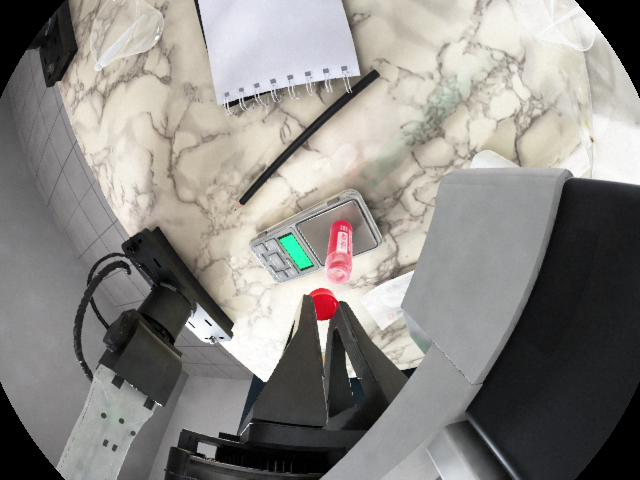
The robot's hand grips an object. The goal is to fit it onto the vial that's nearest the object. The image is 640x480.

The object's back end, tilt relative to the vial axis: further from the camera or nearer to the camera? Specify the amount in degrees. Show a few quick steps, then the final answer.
Leading end at [321, 299]
10 mm back along its center line: [322, 309]
If it were straight, that would be at [319, 312]
The difference has a component of 2.7 px nearer to the camera
At about 1.16 px/mm, that's 2.7 / 1.16 = 2.3 mm
Its back end leans asin(2.3 / 10) = 13° that way, so its leading end points further from the camera
Final answer: 13° nearer
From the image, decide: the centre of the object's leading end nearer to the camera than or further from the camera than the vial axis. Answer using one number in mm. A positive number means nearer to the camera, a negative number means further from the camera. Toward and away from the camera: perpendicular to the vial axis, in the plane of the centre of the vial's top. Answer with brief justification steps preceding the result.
Leading end at [321, 299], vial at [338, 276]
Gap along the axis ≈ 23.4 mm
Pushed straight on, it lands at [324, 273]
Its miss has a component of 1.8 px nearer to the camera
Scale that way ≈ 1.15 px/mm
Offset = 1.8 / 1.15 = 1.6 mm
Final answer: 1.6
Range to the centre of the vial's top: 15.8 cm
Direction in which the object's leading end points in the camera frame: [-0.09, -0.34, 0.94]
